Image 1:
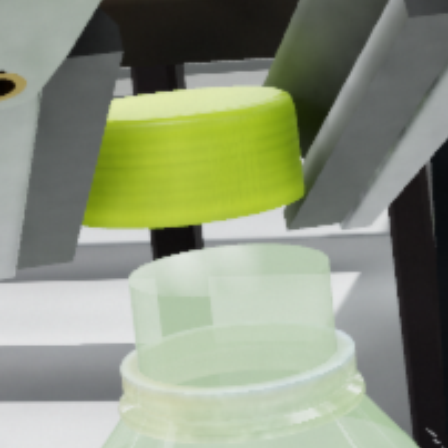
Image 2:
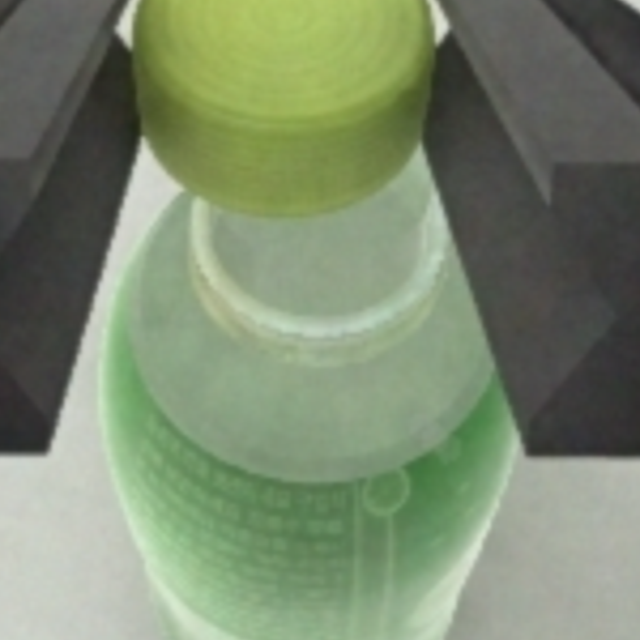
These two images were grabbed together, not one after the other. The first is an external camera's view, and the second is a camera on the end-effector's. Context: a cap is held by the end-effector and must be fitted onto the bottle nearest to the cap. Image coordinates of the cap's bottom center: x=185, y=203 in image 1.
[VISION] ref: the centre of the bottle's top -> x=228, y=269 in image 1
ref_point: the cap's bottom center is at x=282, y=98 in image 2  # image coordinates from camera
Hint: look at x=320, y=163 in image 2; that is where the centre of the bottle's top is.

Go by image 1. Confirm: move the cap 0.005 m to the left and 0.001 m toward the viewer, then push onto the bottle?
No. That move goes the wrong way. Move the cap 0.005 m to the right and 0.001 m toward the viewer. Then push it straight on.
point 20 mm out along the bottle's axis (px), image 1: x=212, y=113
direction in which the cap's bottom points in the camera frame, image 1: [0.11, 0.99, 0.13]
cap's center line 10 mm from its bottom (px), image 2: x=283, y=32
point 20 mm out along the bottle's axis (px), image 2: x=326, y=42
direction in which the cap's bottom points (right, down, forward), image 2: [0.00, 0.68, 0.73]
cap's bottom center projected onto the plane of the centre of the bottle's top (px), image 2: x=282, y=147
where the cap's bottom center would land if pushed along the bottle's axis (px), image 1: x=192, y=270
